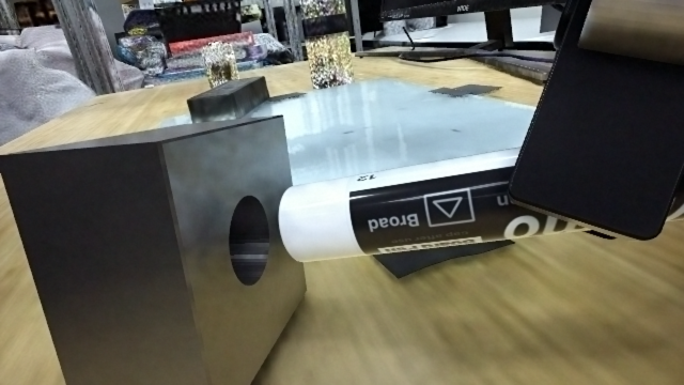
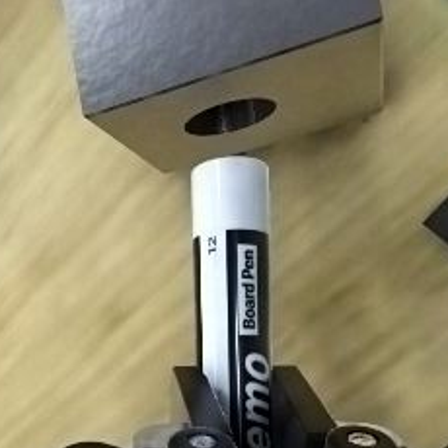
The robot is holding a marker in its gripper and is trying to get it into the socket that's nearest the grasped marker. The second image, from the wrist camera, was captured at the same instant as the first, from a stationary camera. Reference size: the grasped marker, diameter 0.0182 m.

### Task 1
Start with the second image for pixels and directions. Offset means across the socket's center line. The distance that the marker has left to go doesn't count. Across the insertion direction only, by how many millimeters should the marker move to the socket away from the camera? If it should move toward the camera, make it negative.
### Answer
+4.1 mm

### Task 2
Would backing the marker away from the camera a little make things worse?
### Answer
No

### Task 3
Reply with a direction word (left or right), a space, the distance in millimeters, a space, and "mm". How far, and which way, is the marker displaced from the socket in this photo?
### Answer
left 2.3 mm

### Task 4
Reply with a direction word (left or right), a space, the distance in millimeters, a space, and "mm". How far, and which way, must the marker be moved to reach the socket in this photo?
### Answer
right 2.3 mm

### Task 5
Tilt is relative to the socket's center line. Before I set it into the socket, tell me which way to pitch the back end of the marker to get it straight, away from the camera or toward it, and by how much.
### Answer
Away from the camera by 7°

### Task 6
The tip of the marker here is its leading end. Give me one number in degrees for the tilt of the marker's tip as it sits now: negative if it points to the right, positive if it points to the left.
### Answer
-8°

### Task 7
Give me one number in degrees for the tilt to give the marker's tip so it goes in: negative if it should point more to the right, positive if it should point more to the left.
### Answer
+8°
